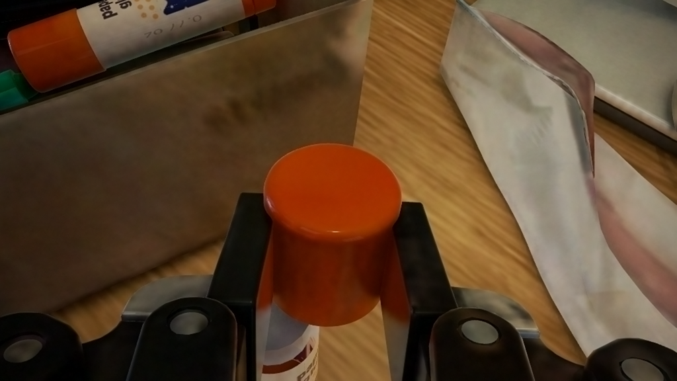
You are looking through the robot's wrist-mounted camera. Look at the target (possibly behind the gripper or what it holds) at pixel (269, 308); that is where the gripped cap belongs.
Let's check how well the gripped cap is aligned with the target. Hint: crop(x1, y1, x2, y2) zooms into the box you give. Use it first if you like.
crop(150, 91, 440, 381)
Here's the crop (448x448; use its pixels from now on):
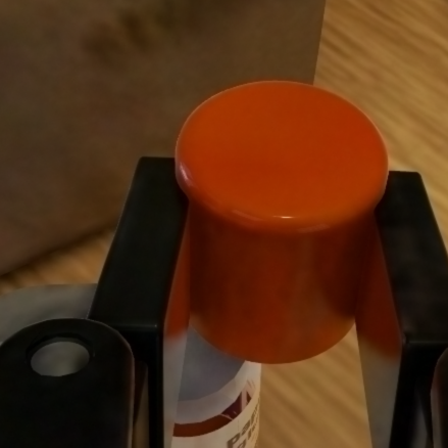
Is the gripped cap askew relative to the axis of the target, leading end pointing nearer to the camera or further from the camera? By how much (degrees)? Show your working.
If it were straight, the gripped cap would be seen about 27° from end-on
It's seen about 37° from end-on
Its upper end leans 37 - 27 = 10° further from the camera, so its leading end points nearer to the camera
Answer: 10 deg nearer
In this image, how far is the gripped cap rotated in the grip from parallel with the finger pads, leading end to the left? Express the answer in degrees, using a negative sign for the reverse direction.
1
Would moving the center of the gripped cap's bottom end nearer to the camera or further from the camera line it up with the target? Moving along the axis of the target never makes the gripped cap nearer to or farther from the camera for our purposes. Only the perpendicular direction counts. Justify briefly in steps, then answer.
Leading end at (270, 284), target at (184, 336)
Gap along the axis ≈ 20.1 mm
Pushed straight on, it lands at (267, 341)
Its miss has a component of 8.7 px nearer to the camera
Scale that way ≈ 5.82 px/mm
Offset = 8.7 / 5.82 = 1.5 mm
Answer: further
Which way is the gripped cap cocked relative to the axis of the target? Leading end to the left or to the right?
left
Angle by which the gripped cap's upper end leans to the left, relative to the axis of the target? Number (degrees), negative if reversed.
-2
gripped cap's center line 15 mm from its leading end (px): (277, 215)
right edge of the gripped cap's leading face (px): (362, 283)
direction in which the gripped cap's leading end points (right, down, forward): [-0.08, 0.71, 0.70]
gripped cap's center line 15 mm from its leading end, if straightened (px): (274, 232)
